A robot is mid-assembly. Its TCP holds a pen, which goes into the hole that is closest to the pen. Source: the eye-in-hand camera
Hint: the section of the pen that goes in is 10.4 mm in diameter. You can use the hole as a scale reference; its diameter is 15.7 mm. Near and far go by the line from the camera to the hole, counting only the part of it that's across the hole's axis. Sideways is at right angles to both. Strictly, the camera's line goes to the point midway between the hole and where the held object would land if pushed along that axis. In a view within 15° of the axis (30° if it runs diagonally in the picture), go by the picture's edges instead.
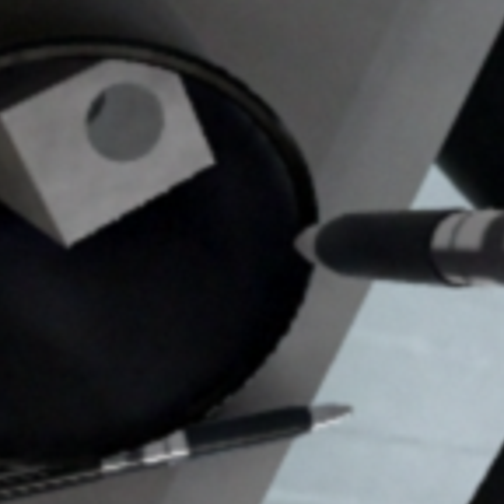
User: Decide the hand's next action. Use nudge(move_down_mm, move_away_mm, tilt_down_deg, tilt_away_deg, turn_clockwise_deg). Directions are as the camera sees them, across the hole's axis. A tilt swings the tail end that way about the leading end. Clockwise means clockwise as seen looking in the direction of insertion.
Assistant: nudge(-4.9, -12.7, 11, 13, 0)
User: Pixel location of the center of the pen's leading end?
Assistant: [301, 243]
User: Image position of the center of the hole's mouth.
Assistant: [125, 122]
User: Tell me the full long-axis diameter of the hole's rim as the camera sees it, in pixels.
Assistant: 83 px
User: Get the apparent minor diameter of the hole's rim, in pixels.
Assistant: 76 px
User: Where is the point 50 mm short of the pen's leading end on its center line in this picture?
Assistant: [454, 247]
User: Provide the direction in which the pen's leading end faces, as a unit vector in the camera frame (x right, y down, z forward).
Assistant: [-0.56, 0.00, 0.83]
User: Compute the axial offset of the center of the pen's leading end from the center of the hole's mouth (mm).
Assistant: 52 mm
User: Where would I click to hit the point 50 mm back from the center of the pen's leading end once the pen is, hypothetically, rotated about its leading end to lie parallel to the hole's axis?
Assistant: [482, 341]
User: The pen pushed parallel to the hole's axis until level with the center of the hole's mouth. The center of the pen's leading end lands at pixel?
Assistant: [166, 171]
